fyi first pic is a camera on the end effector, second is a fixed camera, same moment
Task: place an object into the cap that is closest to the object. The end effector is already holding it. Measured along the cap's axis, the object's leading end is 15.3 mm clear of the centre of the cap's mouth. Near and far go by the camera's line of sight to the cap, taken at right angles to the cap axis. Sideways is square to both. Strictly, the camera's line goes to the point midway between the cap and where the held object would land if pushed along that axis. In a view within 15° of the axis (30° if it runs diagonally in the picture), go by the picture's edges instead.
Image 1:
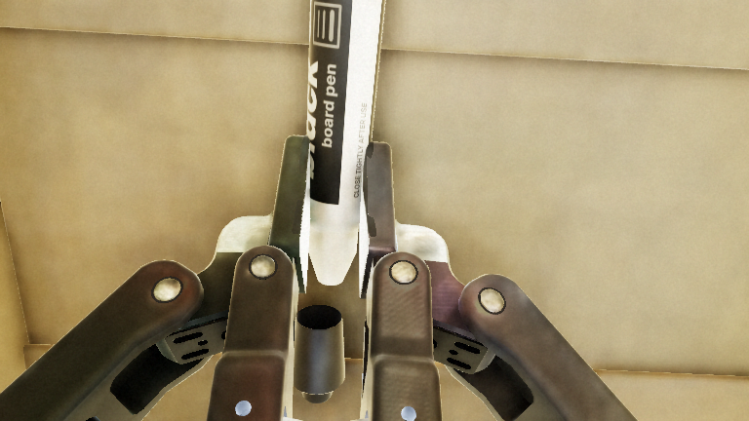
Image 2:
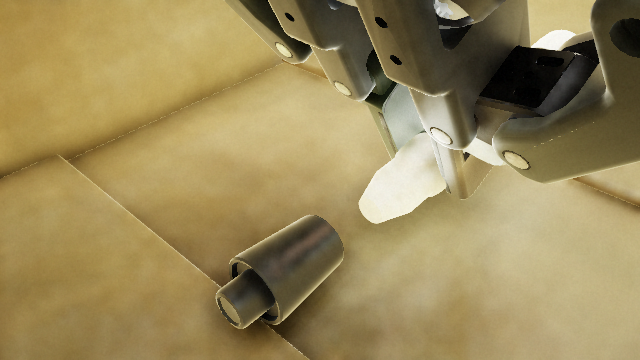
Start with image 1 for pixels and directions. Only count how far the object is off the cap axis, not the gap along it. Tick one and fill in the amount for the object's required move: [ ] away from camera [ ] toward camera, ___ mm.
Away from camera, 2 mm

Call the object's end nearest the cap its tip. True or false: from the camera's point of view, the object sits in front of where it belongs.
True

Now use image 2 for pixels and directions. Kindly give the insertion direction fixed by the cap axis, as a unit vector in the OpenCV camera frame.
[-0.68, 0.46, -0.57]

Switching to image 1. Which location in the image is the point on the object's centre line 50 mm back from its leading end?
(340, 117)

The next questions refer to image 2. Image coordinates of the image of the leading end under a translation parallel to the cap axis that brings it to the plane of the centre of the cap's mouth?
(331, 241)

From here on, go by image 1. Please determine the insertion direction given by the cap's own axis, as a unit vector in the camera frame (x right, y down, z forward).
[-0.06, 0.94, 0.35]

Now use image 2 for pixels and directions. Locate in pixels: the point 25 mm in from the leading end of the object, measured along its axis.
(426, 164)

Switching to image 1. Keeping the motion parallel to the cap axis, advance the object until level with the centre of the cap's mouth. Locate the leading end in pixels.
(328, 321)

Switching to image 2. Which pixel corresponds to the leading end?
(370, 210)

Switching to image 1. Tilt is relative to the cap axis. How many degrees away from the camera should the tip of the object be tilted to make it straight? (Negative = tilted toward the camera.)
-4°

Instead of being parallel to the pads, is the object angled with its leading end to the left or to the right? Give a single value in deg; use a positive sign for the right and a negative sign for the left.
-1

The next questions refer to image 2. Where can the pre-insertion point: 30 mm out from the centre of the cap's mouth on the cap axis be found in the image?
(393, 185)

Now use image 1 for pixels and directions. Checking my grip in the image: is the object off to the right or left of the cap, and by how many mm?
Right, 3 mm

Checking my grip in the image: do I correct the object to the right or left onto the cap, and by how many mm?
Left, 3 mm

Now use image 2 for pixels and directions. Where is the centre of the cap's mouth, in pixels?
(321, 240)

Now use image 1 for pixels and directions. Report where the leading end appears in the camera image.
(330, 278)

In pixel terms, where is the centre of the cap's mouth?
(319, 317)

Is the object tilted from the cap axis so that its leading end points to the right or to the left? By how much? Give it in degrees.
left, 1°
